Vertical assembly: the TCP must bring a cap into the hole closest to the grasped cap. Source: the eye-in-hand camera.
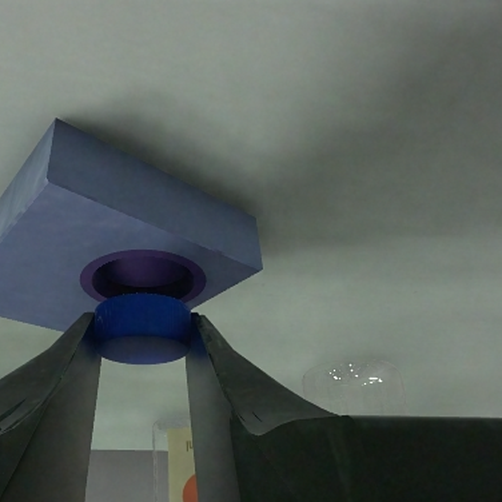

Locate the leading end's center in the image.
(143, 313)
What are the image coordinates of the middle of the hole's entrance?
(143, 283)
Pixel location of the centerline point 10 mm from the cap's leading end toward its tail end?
(142, 344)
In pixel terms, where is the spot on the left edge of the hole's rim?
(91, 282)
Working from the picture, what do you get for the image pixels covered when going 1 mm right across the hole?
3.1
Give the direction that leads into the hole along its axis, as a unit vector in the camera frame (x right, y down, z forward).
[-0.02, -0.85, 0.52]
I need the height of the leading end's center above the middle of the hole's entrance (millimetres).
10
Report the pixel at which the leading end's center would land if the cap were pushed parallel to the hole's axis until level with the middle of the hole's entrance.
(143, 286)
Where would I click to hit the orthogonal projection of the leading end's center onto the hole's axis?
(143, 310)
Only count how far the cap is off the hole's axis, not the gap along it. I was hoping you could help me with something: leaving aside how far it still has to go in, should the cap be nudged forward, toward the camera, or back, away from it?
forward
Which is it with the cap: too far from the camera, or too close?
Too far from the camera, 2 mm.
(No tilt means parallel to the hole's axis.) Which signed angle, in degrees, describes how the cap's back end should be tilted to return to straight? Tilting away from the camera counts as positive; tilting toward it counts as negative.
-2.0°
